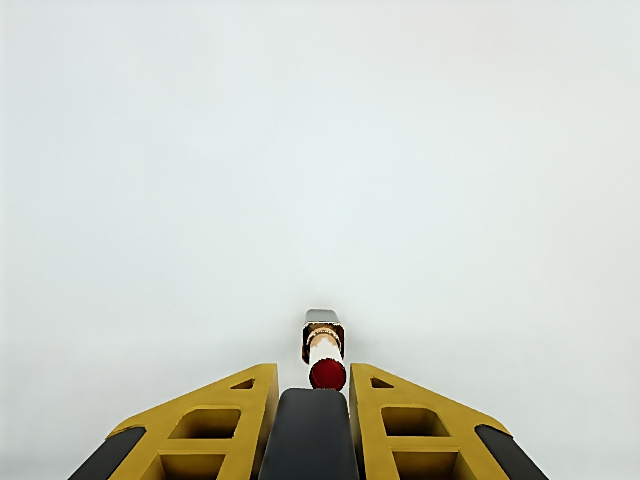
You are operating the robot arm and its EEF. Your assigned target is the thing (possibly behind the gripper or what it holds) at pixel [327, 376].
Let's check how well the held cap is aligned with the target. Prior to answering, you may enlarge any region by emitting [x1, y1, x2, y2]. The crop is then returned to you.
[230, 310, 400, 480]
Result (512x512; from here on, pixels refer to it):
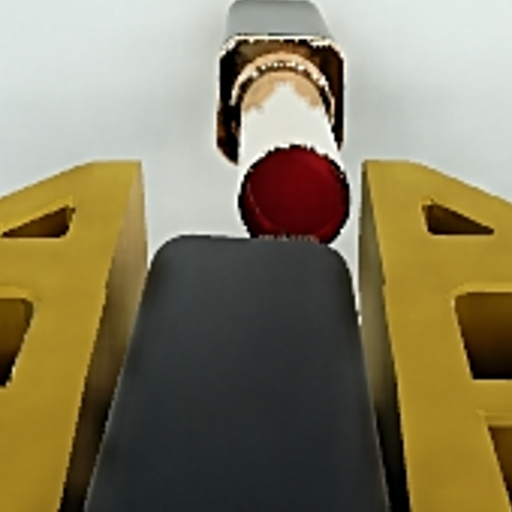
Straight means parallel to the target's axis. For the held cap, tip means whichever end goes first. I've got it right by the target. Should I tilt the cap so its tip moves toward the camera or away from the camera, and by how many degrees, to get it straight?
Tip away from the camera, 4°
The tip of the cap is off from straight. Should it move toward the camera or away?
away
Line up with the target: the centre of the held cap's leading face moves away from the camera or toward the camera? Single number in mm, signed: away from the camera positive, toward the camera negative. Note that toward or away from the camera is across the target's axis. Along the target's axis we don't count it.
-7
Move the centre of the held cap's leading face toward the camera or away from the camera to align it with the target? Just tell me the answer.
toward
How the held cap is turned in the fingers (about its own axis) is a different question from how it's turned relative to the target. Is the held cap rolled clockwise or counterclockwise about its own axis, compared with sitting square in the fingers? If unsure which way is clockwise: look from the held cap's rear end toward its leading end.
clockwise
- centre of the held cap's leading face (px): [246, 340]
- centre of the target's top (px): [294, 200]
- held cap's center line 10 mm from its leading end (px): [242, 419]
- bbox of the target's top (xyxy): [236, 141, 352, 260]
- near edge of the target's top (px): [291, 141]
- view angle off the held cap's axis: 26°
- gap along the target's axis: 9 mm
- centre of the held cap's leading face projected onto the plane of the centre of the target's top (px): [247, 295]
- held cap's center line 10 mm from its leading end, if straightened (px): [246, 408]
